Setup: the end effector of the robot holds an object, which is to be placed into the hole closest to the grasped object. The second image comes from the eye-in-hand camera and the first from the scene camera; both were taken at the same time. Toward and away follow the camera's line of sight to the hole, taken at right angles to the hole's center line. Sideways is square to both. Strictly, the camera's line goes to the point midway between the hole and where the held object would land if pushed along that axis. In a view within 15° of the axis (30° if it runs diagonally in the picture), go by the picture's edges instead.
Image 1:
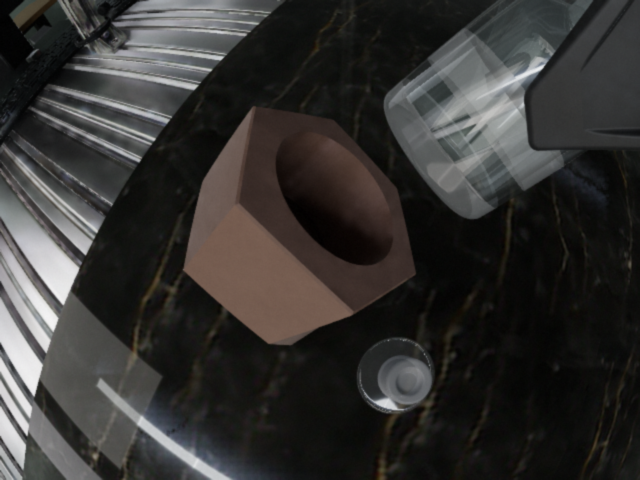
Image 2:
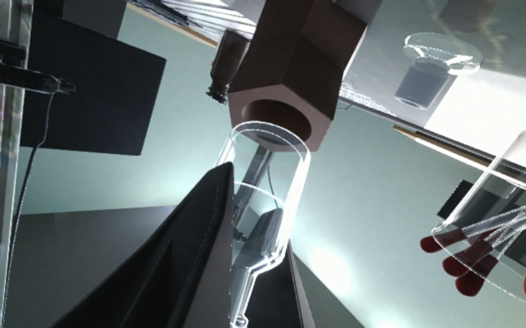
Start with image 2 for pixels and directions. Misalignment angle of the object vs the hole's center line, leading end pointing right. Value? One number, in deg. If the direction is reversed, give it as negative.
1
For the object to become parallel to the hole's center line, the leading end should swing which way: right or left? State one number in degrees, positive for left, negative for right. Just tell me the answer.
1
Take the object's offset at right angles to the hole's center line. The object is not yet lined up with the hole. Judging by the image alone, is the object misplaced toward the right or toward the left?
Toward the right
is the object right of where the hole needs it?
yes
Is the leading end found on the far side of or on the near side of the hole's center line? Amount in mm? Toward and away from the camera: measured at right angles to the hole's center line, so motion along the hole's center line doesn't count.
Near side, 14.9 mm
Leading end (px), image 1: (431, 156)
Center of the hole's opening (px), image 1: (342, 192)
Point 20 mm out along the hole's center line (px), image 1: (394, 153)
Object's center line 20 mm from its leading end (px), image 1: (485, 117)
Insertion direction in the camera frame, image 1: [-0.62, 0.42, 0.66]
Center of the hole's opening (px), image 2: (275, 125)
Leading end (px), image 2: (270, 145)
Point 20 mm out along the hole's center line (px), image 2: (266, 151)
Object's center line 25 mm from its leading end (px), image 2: (255, 187)
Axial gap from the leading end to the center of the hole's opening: 23.9 mm
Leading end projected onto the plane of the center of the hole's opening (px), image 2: (282, 111)
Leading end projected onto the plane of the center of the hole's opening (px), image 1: (372, 197)
